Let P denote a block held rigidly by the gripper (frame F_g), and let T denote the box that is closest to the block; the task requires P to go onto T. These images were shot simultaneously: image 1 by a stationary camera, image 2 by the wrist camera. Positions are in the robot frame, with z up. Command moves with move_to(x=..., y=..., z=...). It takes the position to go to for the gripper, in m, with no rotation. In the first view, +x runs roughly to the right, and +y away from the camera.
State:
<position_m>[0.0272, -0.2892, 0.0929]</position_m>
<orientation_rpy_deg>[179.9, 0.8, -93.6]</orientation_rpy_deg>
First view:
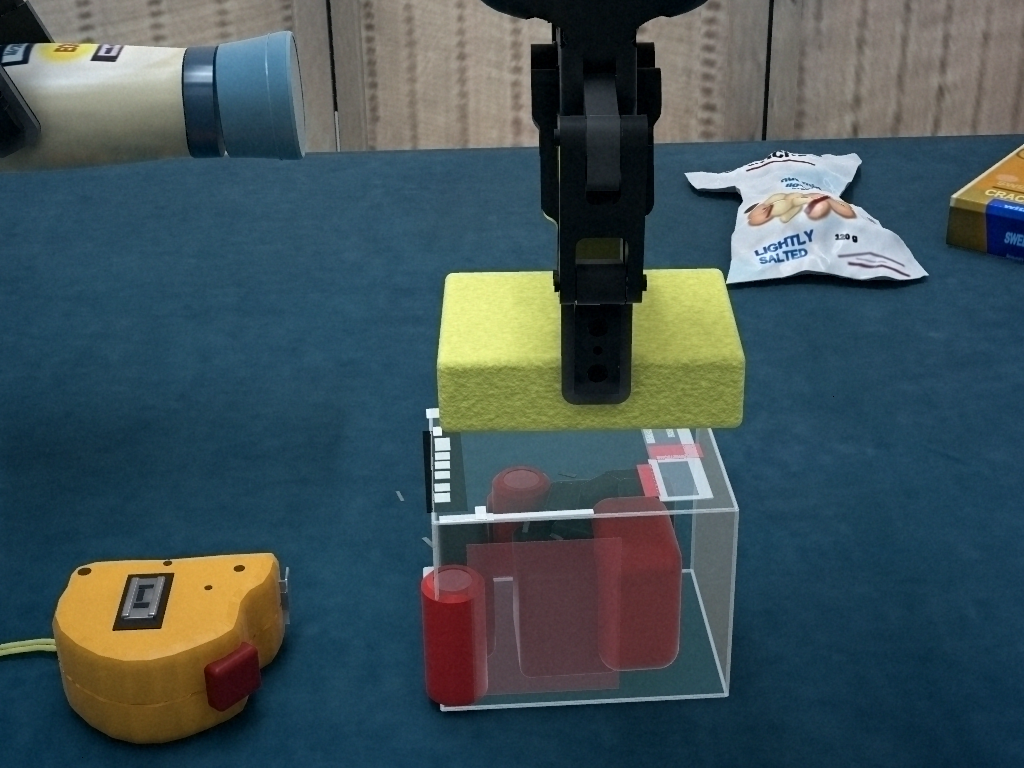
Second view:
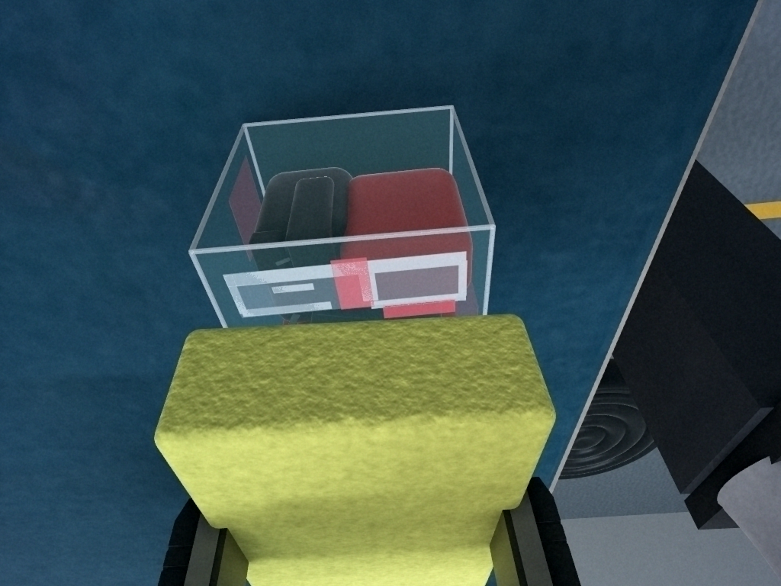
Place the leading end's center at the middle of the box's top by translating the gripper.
move_to(x=0.0220, y=-0.2878, z=0.0636)

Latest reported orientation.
[179.9, 0.8, -93.6]
